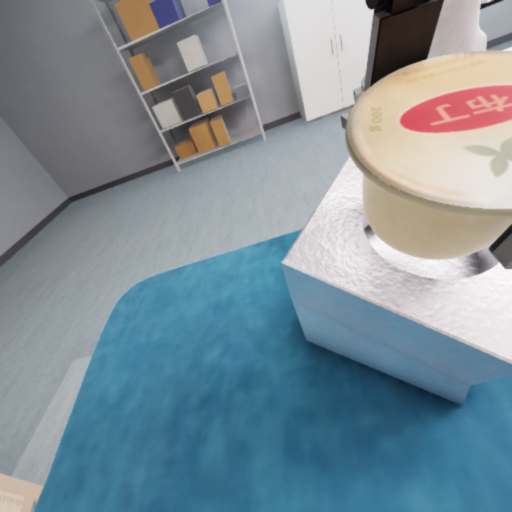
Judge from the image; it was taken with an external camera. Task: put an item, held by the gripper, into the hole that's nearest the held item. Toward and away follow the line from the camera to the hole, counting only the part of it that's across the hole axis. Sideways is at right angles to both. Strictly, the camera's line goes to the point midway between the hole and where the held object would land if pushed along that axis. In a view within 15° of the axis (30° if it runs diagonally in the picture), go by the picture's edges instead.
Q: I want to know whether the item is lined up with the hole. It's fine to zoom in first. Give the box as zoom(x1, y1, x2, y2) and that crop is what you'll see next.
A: zoom(212, 40, 512, 340)
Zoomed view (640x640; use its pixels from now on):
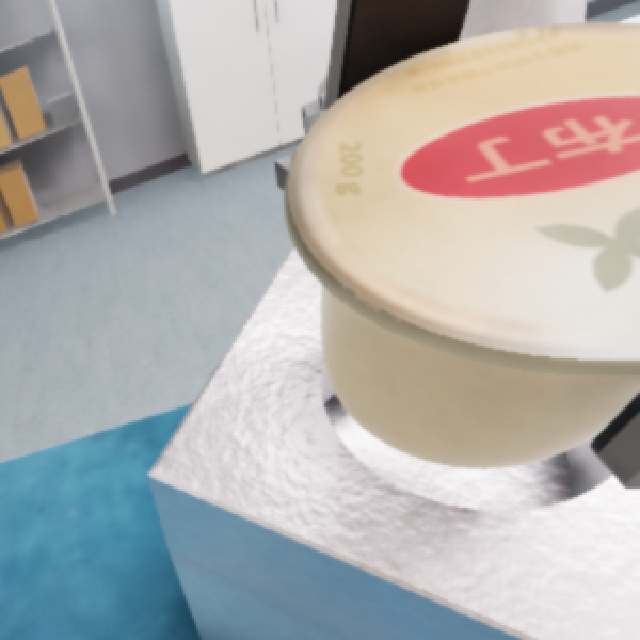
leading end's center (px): (456, 367)
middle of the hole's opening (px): (468, 386)
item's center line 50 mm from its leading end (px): (555, 159)
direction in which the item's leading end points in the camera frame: [0.24, 0.49, 0.84]
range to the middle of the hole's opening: 15.7 cm
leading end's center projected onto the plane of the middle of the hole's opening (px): (450, 381)
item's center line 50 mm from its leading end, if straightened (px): (561, 154)

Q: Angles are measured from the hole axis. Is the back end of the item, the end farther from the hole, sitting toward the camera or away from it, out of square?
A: Toward the camera

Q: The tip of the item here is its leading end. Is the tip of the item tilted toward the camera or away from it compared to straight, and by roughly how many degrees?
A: Away from the camera, 2°

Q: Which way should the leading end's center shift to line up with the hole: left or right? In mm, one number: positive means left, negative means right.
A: -3.8
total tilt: 2 degrees
